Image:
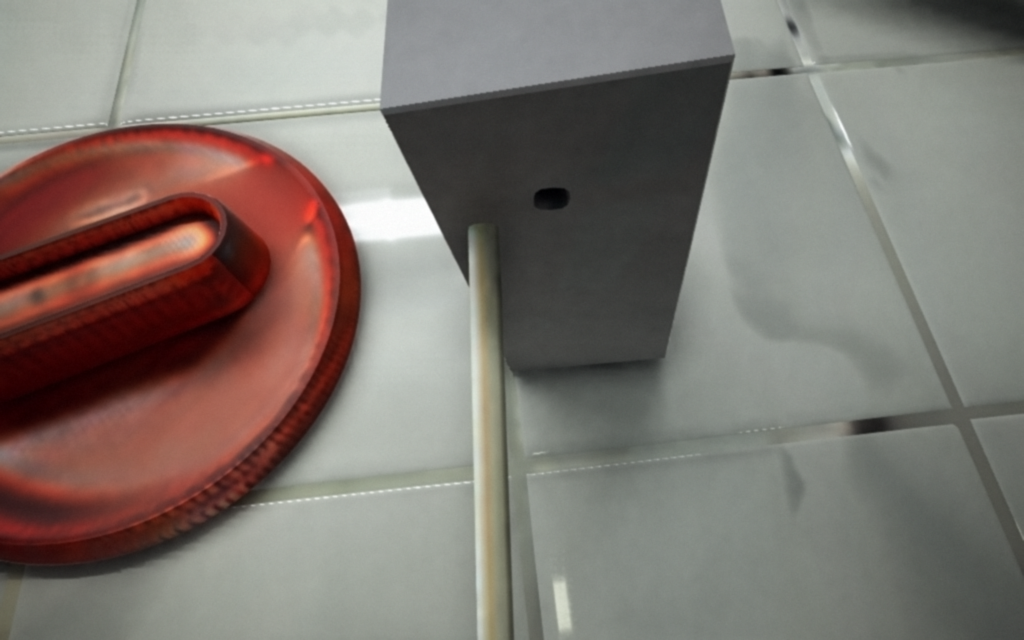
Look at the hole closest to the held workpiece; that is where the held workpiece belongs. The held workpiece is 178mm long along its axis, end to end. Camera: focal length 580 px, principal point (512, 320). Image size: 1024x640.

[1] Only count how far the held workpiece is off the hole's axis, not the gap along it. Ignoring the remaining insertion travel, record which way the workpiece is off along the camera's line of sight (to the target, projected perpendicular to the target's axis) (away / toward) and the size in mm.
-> Away, 2.8 mm
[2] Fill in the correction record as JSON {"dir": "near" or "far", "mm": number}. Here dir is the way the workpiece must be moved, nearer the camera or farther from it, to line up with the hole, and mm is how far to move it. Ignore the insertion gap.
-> {"dir": "near", "mm": 2.8}
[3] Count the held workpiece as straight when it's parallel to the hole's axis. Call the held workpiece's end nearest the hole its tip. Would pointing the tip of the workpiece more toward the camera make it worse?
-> Yes
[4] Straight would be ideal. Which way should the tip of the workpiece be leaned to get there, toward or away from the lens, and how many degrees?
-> Away from the lens, 4.1°
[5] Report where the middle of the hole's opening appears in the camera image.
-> (551, 199)
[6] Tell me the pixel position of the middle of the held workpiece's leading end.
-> (483, 231)
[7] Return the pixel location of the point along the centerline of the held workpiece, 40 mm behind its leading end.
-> (492, 537)
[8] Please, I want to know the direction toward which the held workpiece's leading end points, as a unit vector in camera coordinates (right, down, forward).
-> [-0.04, -0.94, 0.35]
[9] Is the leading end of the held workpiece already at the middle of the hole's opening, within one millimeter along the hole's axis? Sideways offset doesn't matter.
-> No
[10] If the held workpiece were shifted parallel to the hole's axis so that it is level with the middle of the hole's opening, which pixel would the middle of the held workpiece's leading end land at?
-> (483, 214)
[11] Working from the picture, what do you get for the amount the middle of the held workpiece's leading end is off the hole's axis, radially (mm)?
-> 9.9 mm
